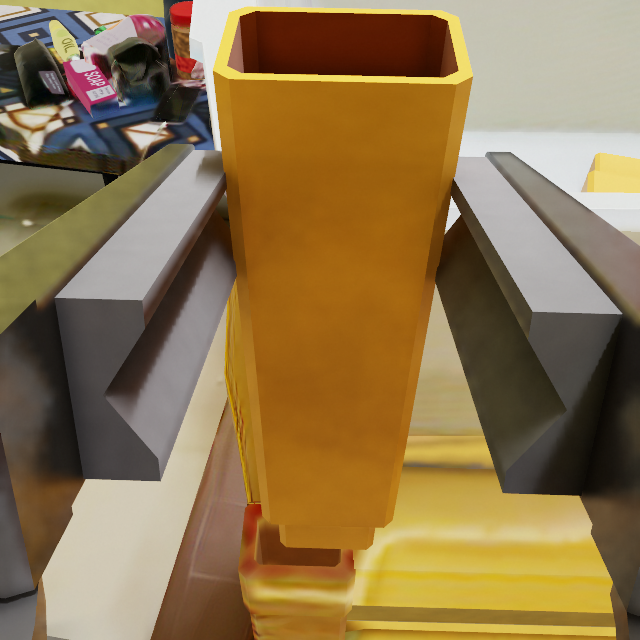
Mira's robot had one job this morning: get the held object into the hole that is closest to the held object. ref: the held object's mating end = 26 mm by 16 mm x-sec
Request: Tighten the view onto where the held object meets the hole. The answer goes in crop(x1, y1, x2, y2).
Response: crop(150, 270, 520, 640)
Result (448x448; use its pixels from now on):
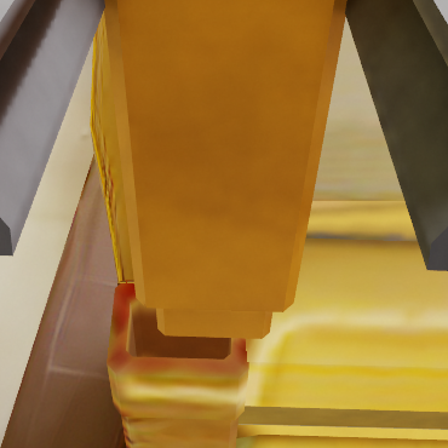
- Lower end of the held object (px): [214, 305]
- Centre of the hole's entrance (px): [179, 326]
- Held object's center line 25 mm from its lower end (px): [216, 250]
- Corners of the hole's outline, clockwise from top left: [130, 295], [232, 298], [231, 360], [124, 357]
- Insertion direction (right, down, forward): [-0.01, 0.69, 0.72]
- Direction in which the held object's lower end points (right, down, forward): [-0.01, 0.68, 0.73]
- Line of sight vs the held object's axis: 27°
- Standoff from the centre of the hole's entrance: 23 mm
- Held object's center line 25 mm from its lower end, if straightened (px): [216, 248]
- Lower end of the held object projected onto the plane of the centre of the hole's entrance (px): [212, 347]
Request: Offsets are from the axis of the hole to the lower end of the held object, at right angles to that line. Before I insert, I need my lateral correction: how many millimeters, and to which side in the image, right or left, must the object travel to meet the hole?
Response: 9 mm, left
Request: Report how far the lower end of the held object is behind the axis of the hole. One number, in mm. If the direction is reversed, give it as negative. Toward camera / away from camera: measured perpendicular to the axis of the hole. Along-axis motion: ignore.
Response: -6
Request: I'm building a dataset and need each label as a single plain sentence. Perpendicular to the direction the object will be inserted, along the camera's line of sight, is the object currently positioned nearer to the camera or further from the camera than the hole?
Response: It is positioned nearer to the camera.
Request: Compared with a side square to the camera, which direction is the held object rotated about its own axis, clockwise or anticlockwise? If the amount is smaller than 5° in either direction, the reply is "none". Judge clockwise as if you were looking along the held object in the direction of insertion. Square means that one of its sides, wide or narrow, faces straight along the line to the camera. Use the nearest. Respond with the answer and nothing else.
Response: none
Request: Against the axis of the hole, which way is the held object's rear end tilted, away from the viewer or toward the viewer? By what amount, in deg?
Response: Toward, 1°
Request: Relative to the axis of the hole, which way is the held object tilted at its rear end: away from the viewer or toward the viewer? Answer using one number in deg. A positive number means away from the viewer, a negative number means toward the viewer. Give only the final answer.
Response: -1
